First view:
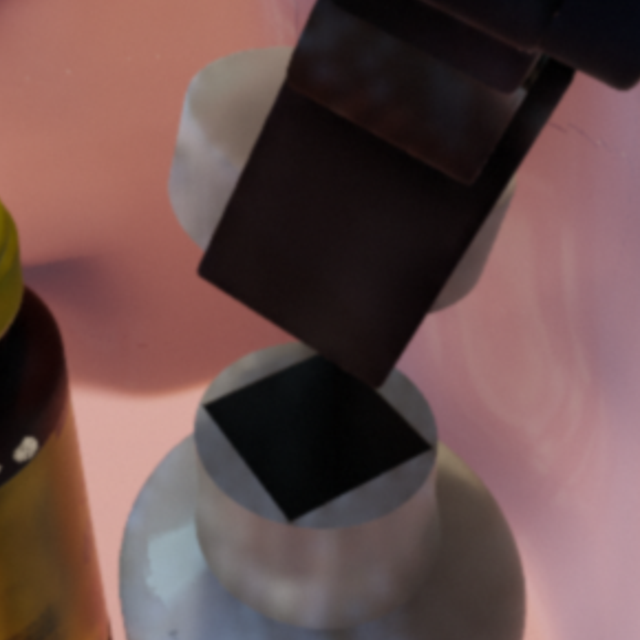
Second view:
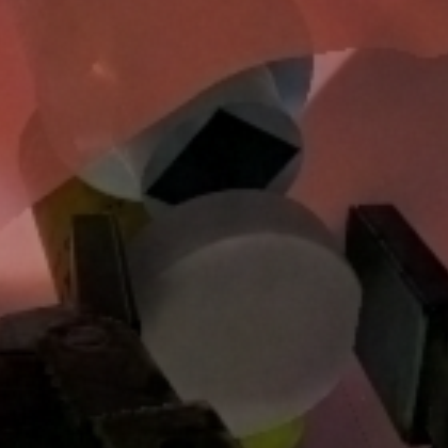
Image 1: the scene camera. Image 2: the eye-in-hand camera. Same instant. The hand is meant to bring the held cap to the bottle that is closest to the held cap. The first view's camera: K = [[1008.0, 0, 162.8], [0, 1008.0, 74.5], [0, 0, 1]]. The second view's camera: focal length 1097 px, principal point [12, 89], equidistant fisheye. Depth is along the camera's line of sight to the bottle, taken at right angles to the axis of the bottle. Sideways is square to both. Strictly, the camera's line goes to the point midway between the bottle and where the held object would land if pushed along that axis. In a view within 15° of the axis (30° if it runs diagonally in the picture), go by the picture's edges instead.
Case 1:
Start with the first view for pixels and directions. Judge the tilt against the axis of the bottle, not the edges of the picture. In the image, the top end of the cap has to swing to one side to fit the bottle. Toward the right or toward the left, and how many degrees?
Toward the left, 14°
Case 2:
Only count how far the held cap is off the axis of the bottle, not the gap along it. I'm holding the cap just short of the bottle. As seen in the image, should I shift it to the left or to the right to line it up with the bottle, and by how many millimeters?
To the left, 2 mm
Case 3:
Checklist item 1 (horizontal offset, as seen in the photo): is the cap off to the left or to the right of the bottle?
Right
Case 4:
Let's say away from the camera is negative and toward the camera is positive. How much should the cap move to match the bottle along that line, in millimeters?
+9 mm
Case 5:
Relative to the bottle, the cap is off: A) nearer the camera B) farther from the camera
B
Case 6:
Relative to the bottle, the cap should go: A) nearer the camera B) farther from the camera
A
